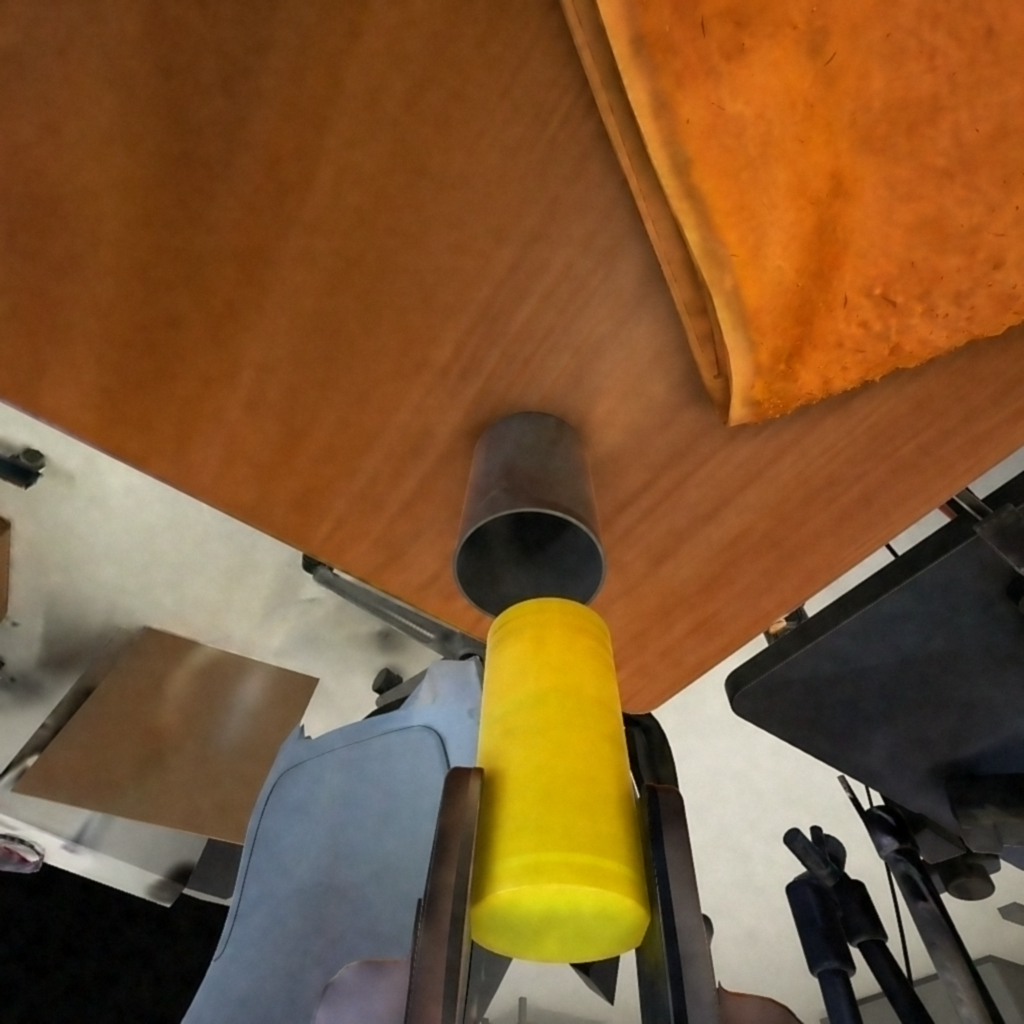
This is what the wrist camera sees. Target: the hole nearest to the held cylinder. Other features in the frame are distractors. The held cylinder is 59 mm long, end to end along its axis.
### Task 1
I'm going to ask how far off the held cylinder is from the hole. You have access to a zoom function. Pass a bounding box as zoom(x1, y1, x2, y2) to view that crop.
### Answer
zoom(170, 350, 780, 960)
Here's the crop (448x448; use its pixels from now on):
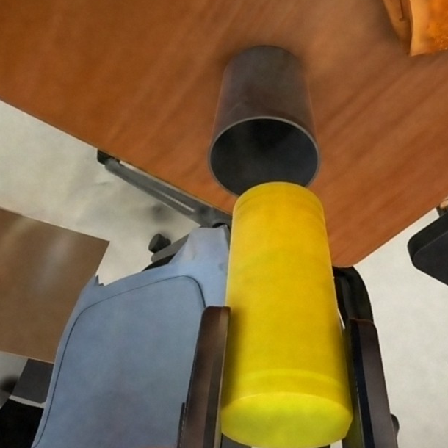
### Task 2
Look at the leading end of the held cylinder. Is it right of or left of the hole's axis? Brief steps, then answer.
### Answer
Leading end at (277, 214), hole at (263, 162)
Gap along the axis ≈ 28.3 mm
Pushed straight in, it lands at (276, 158)
Its miss has a component of 12.7 px right
Scale that way ≈ 2.59 px/mm
Offset = 12.7 / 2.59 = 4.9 mm
Answer: right
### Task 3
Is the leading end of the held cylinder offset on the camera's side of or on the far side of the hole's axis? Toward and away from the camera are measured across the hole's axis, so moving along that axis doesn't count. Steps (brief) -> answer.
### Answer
Leading end at (277, 214), hole at (263, 162)
Gap along the axis ≈ 28.3 mm
Pushed straight in, it lands at (276, 158)
Its miss has a component of 3.9 px towards the camera
Scale that way ≈ 1.98 px/mm
Offset = 3.9 / 1.98 = 2.0 mm
Answer: camera's side
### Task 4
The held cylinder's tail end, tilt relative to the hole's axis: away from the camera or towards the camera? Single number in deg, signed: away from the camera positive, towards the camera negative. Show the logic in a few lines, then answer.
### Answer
If it were straight, the held cylinder would be seen about 48° from end-on
It's seen about 47° from end-on
Its tail end leans 48 - 47 = 1° towards the camera, so its leading end points away from the camera
Answer: -1
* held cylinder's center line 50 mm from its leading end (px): (283, 378)
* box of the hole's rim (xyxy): [210, 118, 317, 200]
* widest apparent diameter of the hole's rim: 107 px
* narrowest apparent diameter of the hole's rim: 82 px
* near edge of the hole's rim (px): (262, 118)
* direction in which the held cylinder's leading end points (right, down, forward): [0.03, -0.57, 0.82]
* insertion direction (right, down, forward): [0.03, -0.57, 0.82]
